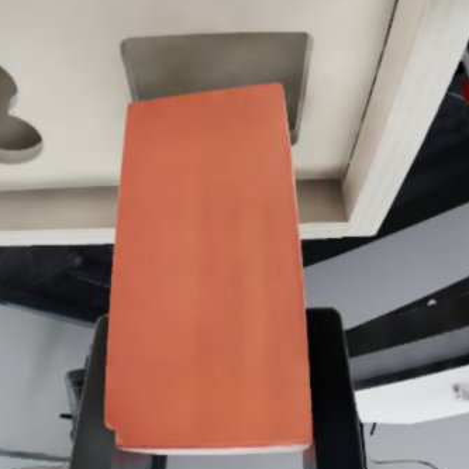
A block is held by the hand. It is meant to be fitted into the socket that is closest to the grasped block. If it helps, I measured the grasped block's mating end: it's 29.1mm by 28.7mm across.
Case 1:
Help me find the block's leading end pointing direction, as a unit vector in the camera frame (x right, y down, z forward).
[-0.01, -0.89, 0.45]
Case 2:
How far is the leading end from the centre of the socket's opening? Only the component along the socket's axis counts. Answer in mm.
6.5 mm
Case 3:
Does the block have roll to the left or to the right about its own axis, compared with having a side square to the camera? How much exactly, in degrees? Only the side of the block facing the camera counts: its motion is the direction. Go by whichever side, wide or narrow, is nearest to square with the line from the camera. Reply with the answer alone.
Left, 10°
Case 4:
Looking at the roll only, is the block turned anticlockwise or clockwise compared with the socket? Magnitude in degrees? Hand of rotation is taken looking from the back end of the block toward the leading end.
Anticlockwise, 9°
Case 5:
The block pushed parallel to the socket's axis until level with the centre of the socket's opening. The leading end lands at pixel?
(216, 110)
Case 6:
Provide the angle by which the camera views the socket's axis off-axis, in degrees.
49°
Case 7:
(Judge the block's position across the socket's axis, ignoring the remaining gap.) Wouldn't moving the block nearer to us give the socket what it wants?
Yes
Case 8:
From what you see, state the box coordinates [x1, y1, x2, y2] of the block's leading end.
[125, 78, 293, 180]
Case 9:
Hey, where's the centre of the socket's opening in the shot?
(218, 97)
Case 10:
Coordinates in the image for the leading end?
(217, 135)
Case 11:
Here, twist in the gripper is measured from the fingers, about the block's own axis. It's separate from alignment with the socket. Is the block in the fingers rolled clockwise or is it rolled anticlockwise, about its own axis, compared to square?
Anticlockwise
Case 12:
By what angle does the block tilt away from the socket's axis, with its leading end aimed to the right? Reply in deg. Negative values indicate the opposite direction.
0
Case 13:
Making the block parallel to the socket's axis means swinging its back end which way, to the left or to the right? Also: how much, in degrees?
0°
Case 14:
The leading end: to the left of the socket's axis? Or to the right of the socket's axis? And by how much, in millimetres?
Left, 0.5 mm
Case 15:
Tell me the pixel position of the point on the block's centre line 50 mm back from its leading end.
(223, 390)
